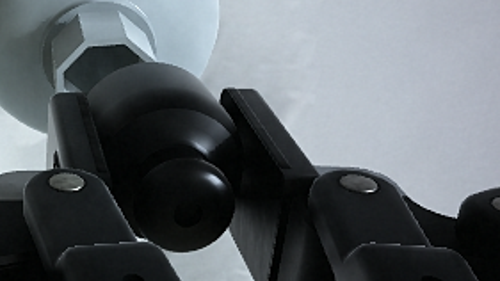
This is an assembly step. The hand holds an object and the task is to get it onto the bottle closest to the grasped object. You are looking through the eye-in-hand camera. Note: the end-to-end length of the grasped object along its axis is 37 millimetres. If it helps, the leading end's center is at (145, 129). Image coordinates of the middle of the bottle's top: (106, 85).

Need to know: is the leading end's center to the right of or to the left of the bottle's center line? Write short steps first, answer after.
Leading end at (145, 129), bottle at (106, 85)
Gap along the axis ≈ 21.1 mm
Pushed straight on, it lands at (130, 83)
Its miss has a component of 22.9 px to the right
Scale that way ≈ 4.82 px/mm
Offset = 22.9 / 4.82 = 4.8 mm
Answer: Right
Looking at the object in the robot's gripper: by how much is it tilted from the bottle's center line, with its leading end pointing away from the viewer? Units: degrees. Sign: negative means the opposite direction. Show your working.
If it were straight, the object would be seen about 29° from end-on
It's seen about 23° from end-on
Its tail end leans 29 - 23 = 6° toward the viewer, so its leading end points away from the viewer
Answer: 6
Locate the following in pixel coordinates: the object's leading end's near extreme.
(125, 64)
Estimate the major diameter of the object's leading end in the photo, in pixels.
147 px
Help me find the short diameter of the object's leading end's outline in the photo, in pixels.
132 px
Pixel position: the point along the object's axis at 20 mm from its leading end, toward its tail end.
(166, 171)
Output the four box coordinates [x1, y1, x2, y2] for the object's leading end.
[73, 60, 218, 194]
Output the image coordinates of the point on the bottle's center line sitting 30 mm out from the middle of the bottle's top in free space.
(125, 154)
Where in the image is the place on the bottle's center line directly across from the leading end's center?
(119, 131)
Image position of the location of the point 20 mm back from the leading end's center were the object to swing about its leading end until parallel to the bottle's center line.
(162, 183)
